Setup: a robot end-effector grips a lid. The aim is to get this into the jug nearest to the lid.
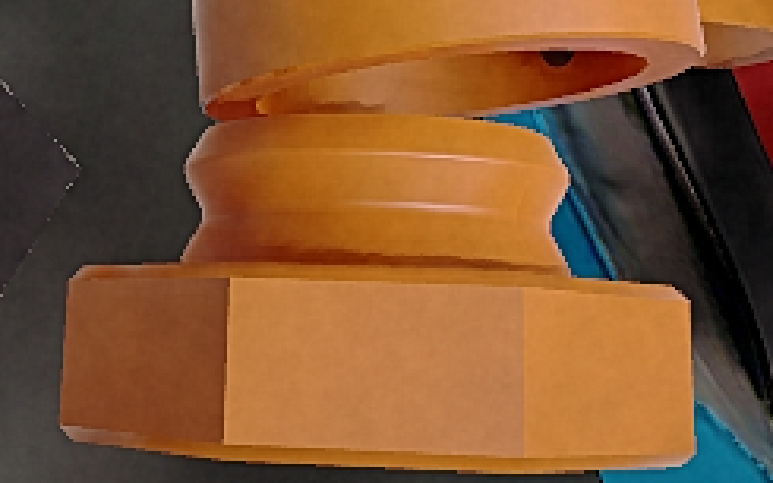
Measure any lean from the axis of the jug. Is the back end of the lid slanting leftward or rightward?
It slants leftward.

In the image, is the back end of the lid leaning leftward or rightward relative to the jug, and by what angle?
Leftward, 7°

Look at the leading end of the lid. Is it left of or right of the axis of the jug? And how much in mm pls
6.3 mm left

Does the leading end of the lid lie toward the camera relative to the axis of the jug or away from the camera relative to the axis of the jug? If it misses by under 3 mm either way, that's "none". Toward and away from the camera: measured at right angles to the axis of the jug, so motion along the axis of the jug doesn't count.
none
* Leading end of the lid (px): [375, 140]
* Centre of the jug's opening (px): [449, 89]
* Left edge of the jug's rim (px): [255, 109]
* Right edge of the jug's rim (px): [648, 67]
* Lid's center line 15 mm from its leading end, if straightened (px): [397, 334]
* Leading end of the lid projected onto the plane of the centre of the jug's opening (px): [370, 95]
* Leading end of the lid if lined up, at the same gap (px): [454, 133]
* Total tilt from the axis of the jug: 7°
